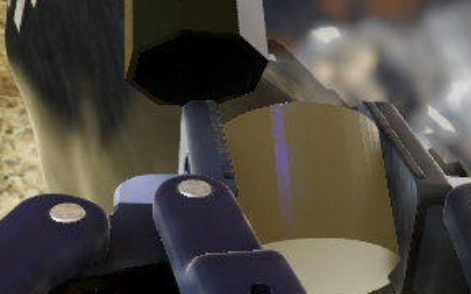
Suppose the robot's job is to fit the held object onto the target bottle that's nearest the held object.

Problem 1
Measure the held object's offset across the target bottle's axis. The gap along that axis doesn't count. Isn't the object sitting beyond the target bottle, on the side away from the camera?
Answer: Yes

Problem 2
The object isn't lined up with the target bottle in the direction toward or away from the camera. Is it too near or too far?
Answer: Too far

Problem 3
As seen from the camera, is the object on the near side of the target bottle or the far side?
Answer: far

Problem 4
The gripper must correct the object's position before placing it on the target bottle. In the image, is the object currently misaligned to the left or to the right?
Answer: To the right
